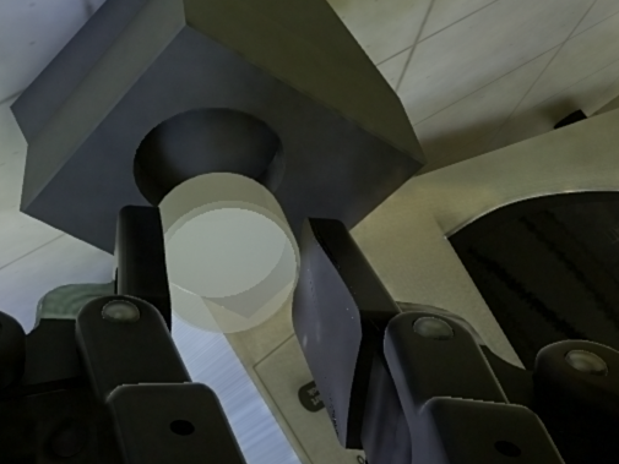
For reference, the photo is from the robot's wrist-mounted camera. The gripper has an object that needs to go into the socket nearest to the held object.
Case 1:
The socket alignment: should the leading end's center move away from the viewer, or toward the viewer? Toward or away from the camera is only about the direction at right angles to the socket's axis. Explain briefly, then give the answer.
Leading end at (217, 236), socket at (209, 167)
Gap along the axis ≈ 7.7 mm
Pushed straight in, it lands at (214, 207)
Its miss has a component of 40.8 px away from the viewer
Scale that way ≈ 3.68 px/mm
Offset = 40.8 / 3.68 = 11.1 mm
Answer: Toward
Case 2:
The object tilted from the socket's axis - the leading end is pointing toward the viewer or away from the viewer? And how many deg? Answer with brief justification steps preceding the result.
If it were straight, the object would be seen about 47° from end-on
It's seen about 29° from end-on
Its tail end leans 47 - 29 = 18° toward the viewer, so its leading end points away from the viewer
Answer: Away, 18°
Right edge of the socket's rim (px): (286, 158)
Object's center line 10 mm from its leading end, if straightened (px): (223, 276)
